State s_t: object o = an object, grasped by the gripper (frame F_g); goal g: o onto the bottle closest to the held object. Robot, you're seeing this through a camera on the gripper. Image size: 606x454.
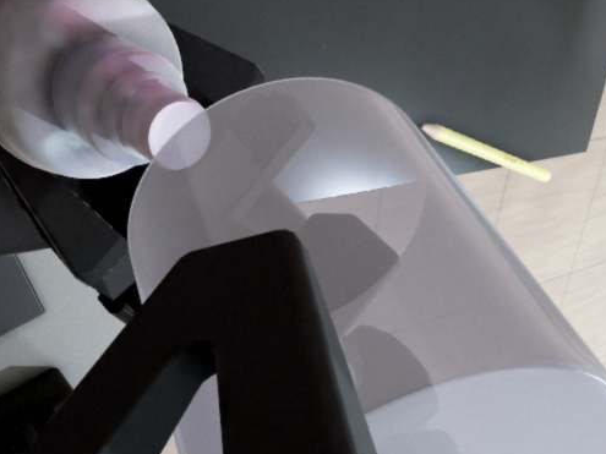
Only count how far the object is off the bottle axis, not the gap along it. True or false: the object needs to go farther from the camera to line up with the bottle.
False
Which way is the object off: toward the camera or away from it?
Away from the camera, 1.2 mm.
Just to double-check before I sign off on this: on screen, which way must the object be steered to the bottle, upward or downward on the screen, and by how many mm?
Upward, 3.4 mm
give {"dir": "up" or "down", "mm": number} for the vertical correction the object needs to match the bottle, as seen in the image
{"dir": "up", "mm": 3.4}
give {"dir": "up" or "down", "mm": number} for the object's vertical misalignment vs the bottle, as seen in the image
{"dir": "down", "mm": 3.4}
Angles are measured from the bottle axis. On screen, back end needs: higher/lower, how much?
Higher, 20°
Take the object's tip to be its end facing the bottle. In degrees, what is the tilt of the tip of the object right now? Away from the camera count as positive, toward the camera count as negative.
+7°
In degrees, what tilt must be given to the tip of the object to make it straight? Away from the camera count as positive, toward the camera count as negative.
-7°
